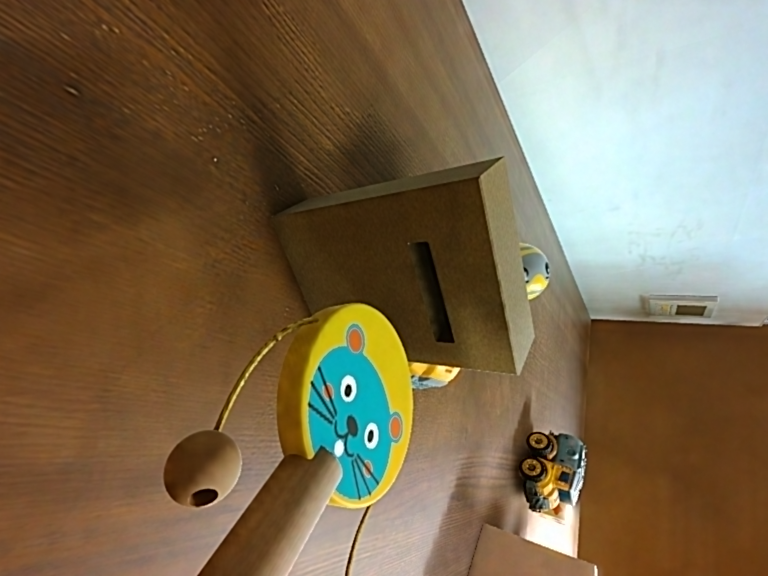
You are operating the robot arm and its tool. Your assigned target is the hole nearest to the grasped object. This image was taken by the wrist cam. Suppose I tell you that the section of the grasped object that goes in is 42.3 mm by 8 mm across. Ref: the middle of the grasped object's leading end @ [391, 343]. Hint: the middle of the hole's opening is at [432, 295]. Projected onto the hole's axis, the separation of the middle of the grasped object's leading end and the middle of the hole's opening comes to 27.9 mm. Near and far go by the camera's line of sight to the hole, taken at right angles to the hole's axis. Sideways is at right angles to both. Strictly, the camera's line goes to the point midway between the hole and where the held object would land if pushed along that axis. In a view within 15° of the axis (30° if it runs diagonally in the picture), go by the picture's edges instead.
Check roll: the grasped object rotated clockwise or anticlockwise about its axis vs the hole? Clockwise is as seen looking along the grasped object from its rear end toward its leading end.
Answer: Anticlockwise

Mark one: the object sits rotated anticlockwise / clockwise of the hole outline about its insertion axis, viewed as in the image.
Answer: anticlockwise

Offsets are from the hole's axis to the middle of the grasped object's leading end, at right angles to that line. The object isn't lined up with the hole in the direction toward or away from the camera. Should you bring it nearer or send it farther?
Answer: Nearer

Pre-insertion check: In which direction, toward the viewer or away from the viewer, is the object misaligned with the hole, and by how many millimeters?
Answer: Away from the viewer, 3 mm

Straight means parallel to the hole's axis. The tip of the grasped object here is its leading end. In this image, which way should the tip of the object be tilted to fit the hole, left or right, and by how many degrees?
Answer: Right, 5 degrees

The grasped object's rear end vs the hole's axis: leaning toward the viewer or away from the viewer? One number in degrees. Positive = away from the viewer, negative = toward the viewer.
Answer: -7

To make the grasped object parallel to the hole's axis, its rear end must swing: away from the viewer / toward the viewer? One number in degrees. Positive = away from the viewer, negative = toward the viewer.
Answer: 7

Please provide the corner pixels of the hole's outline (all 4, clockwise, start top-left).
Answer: [406, 243], [428, 241], [455, 343], [435, 341]

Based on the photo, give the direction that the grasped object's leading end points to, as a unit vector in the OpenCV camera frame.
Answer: [0.38, -0.46, 0.80]

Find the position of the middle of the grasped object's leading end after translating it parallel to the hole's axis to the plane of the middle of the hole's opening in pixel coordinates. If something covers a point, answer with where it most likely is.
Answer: [427, 300]

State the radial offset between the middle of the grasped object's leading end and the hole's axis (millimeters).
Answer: 3
